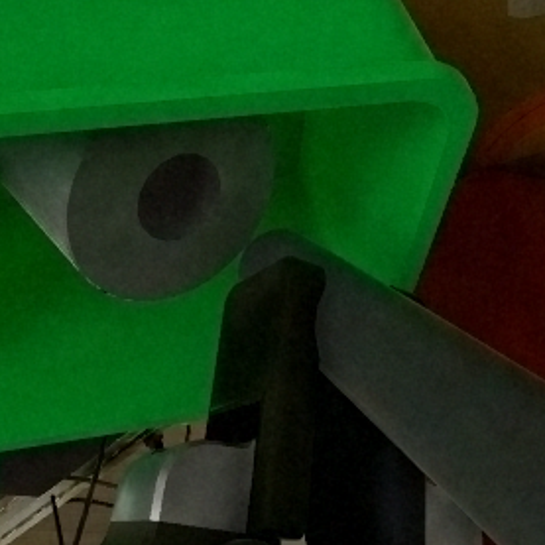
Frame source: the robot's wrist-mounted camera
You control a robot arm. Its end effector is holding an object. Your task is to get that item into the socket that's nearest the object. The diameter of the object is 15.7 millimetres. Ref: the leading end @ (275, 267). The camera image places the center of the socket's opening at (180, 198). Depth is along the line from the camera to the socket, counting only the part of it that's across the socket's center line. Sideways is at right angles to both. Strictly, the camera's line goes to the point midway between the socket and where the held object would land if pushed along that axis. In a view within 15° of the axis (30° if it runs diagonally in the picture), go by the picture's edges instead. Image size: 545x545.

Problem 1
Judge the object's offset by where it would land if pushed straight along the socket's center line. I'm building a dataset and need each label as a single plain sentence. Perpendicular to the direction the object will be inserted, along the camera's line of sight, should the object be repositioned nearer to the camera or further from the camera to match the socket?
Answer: It should be repositioned nearer to the camera.
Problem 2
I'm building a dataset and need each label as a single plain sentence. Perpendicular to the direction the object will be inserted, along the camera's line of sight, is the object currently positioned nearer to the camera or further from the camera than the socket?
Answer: It is positioned further from the camera.
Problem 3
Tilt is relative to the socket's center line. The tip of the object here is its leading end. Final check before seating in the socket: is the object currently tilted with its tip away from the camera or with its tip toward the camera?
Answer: It is tilted with its tip 22° away from the camera.
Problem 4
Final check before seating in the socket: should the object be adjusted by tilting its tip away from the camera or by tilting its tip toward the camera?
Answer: It should be adjusted by tilting its tip 22° toward the camera.
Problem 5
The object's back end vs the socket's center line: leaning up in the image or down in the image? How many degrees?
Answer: 0 deg
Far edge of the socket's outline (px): (208, 219)
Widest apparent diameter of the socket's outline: 95 px
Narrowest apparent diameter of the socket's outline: 73 px
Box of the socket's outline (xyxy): [137, 153, 220, 241]
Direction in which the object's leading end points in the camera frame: [-0.37, -0.22, 0.90]
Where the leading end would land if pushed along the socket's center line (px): (245, 244)
